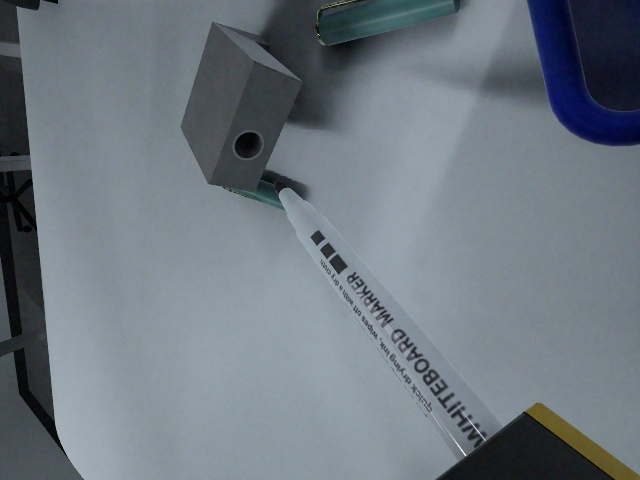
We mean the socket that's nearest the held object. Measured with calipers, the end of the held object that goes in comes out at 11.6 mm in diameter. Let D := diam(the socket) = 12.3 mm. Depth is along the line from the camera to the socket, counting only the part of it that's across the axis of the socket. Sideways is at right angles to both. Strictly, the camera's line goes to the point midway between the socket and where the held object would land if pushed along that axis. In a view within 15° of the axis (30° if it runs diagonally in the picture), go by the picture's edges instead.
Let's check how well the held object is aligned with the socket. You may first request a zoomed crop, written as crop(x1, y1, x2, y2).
crop(180, 80, 350, 250)
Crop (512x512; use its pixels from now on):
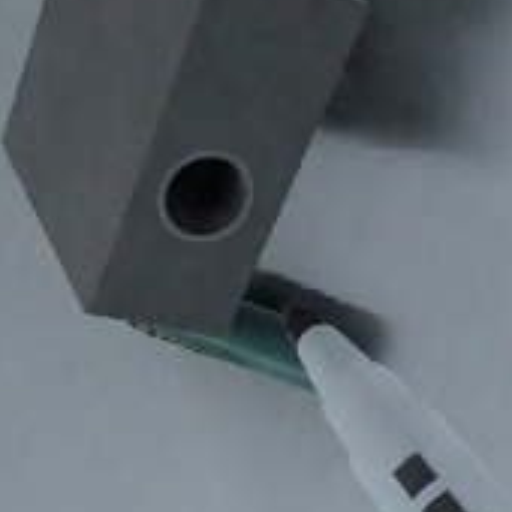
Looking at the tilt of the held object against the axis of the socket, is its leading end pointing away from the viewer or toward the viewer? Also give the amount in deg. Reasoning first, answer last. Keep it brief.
Leading end at (289, 306)
30 mm back along its center line: (397, 445)
If it were straight, that would be at (389, 447)
The difference has a component of 2.4 px away from the viewer
At about 5.98 px/mm, that's 2.4 / 5.98 = 0.4 mm
Its rear end leans asin(0.4 / 30) = 1° that way, so its leading end points toward the viewer
Answer: 1° toward
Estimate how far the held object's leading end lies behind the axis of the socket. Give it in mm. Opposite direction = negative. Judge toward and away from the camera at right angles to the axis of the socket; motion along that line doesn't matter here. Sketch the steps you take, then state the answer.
Leading end at (289, 306), socket at (206, 197)
Gap along the axis ≈ 28.6 mm
Pushed straight in, it lands at (215, 203)
Its miss has a component of 10.1 px away from the viewer
Scale that way ≈ 6.08 px/mm
Offset = 10.1 / 6.08 = 1.7 mm
Answer: 1.7
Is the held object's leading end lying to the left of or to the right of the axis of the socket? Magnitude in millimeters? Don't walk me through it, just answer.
0.5 mm right
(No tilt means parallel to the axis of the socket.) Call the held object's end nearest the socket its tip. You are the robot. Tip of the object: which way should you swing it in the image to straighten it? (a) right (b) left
a
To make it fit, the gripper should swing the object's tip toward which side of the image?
Right
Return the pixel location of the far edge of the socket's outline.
(227, 227)
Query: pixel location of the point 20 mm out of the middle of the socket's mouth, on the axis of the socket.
(255, 267)
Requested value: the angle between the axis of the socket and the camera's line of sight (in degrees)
33
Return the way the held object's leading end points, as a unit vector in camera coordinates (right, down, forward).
[-0.48, -0.61, 0.63]
